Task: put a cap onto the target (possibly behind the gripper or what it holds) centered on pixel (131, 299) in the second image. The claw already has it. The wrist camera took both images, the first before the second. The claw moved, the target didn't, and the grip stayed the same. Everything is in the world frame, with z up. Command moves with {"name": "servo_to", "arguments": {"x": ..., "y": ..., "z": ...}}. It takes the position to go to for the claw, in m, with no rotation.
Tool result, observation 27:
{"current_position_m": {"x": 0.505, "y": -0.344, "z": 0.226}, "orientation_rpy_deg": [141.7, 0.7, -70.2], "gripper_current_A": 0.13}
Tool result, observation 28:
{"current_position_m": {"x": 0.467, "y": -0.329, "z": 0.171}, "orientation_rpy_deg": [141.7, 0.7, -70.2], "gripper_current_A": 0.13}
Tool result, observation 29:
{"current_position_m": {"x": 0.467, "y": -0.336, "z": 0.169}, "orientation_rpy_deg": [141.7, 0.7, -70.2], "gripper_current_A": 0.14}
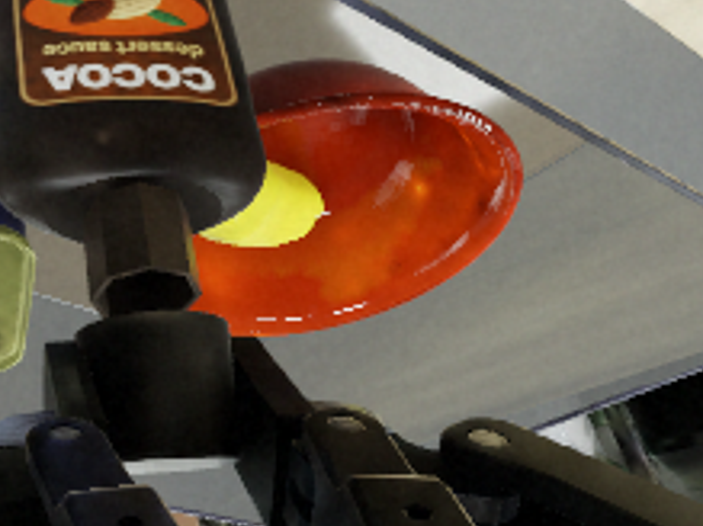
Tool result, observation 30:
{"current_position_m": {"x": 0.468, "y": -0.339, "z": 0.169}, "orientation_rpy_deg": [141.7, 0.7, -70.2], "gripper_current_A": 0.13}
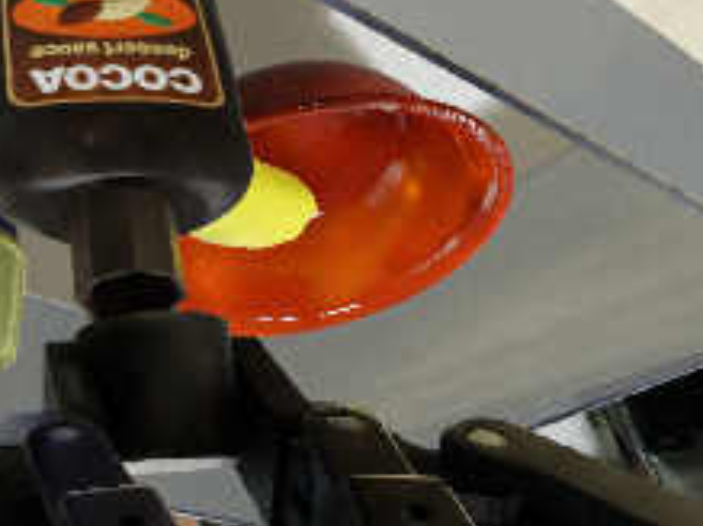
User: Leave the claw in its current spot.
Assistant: {"name": "servo_to", "arguments": {"x": 0.468, "y": -0.339, "z": 0.169}}
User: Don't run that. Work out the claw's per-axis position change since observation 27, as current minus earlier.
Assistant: {"x": -0.037, "y": 0.005, "z": -0.057}
